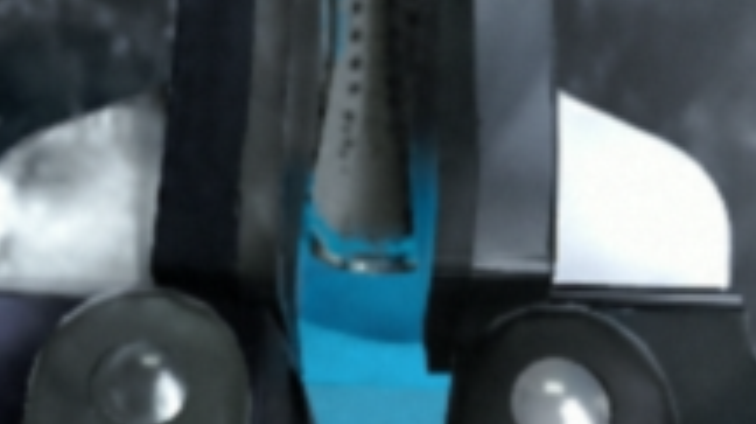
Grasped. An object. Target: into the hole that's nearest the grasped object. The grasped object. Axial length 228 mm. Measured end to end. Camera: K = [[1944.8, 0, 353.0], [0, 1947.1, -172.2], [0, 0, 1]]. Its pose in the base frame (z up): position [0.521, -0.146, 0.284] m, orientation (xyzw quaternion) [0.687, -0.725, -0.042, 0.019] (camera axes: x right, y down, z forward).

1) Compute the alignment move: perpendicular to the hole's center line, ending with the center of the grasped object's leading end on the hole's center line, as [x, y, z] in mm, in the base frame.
[1.1, -2.7, -0.9]
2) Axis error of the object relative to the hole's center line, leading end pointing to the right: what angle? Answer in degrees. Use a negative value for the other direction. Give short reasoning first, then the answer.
Leading end at (378, 247)
50 mm back along its center line: (378, 74)
If it were straight, that would be at (373, 78)
The difference has a component of 5.0 px to the right
At about 10.78 px/mm, that's 5.0 / 10.78 = 0.5 mm
Its rear end leans asin(0.5 / 50) = 1° that way, so its leading end points to the left
Answer: -1
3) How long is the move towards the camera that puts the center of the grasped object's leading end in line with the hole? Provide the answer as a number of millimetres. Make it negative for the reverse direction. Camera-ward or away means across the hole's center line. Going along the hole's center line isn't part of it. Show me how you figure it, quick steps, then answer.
Leading end at (378, 247), hole at (401, 281)
Gap along the axis ≈ 18.2 mm
Pushed straight in, it lands at (379, 293)
Its miss has a component of 12.0 px nearer to the camera
Scale that way ≈ 8.0 px/mm
Offset = 12.0 / 8.0 = 1.5 mm
Answer: -1.5
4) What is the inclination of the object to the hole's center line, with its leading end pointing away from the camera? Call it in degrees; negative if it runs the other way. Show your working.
If it were straight, the object would be seen about 18° from end-on
It's seen about 18° from end-on
Its rear end leans 18 - 18 = 0°
Answer: 0
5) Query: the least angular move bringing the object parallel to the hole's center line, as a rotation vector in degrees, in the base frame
[0, 0, 0]
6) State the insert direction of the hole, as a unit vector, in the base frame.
[-0.57, 0.04, -0.82]
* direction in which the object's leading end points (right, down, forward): [0.01, 0.51, 0.86]
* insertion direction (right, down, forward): [0.02, 0.50, 0.87]
